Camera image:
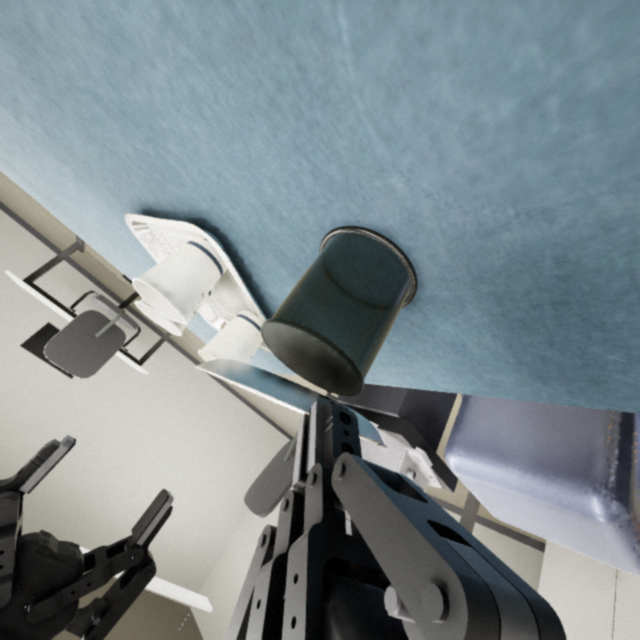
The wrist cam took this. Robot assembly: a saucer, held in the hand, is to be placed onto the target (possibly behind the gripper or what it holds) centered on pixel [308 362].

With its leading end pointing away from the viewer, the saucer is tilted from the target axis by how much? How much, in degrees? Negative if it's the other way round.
-10
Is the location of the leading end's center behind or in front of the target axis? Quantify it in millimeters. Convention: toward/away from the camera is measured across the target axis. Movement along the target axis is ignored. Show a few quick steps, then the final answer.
Leading end at (297,389), target at (308,362)
Gap along the axis ≈ 18.8 mm
Pushed straight on, it lands at (310,368)
Its miss has a component of 3.9 px away from the viewer
Scale that way ≈ 0.45 px/mm
Offset = 3.9 / 0.45 = 8.7 mm
Final answer: Behind, 8.7 mm
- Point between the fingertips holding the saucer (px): (326,425)
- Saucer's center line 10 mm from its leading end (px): (291,402)
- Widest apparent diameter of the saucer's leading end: 155 px
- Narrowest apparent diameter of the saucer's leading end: 11 px
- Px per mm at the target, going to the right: 1.4
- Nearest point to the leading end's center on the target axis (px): (294,383)
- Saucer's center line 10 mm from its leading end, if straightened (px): (289,401)
